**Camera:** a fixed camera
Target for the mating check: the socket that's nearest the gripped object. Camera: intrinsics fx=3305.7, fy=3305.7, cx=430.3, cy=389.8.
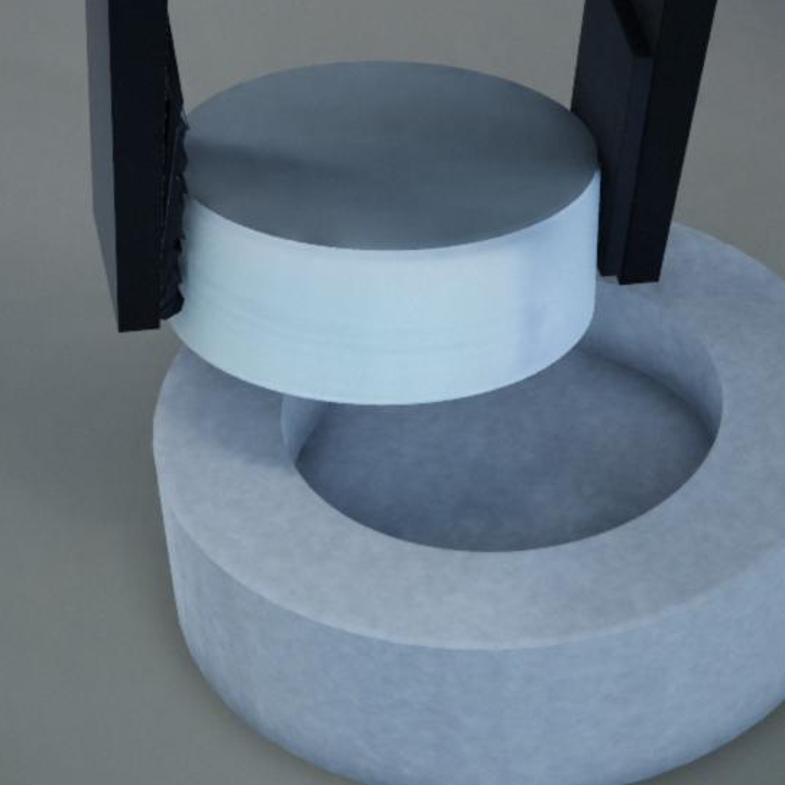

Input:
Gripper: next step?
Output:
Tilt the gripped object's top 5° left and 9° toward the camera, pivoting on its leading end. Move the gripped object 18.3 mm right and 12.7 mm toward the camera. Then push it straight in.
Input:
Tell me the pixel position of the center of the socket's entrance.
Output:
[501, 403]
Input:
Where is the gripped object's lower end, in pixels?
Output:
[379, 297]
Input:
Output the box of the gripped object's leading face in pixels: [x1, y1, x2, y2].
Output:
[164, 200, 593, 405]
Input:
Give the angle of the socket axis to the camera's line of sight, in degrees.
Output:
50°
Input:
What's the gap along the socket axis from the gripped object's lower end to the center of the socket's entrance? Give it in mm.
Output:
13.5 mm
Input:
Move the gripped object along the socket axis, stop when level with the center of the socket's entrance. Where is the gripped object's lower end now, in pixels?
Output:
[385, 362]
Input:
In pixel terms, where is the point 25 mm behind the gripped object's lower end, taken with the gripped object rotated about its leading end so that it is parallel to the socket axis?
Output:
[368, 171]
